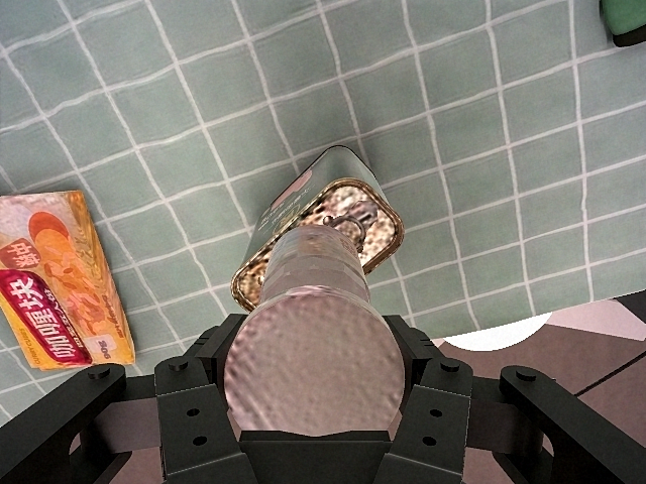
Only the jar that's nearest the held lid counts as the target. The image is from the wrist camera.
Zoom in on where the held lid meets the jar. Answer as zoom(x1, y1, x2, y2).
zoom(50, 144, 390, 484)
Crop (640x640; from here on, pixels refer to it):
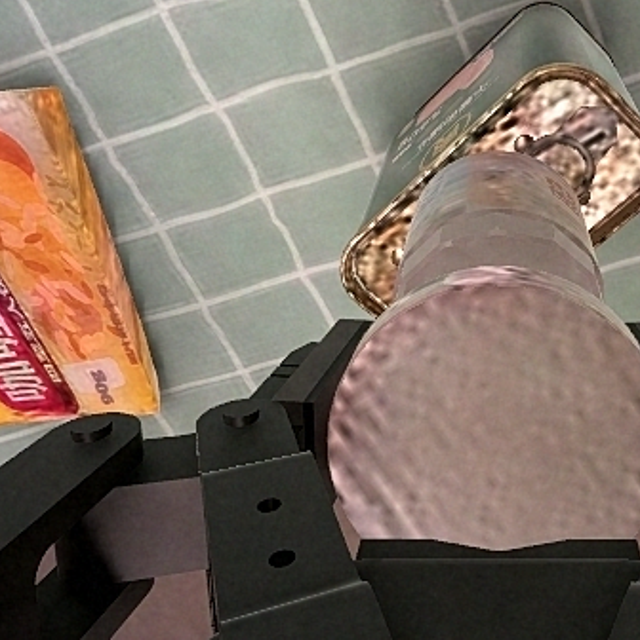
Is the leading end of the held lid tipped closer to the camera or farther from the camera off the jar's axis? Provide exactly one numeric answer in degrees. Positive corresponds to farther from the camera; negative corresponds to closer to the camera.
16
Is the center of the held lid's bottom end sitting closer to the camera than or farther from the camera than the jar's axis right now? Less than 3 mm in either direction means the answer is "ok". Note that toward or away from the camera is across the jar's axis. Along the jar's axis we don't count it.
Closer
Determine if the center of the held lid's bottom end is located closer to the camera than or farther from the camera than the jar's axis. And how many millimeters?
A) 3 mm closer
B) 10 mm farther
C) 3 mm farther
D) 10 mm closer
D
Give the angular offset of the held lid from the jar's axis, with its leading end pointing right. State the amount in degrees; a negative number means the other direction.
0
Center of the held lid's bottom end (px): [498, 417]
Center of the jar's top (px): [499, 323]
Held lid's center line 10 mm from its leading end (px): [498, 447]
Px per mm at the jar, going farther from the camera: 3.6
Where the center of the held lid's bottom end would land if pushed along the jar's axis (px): [497, 287]
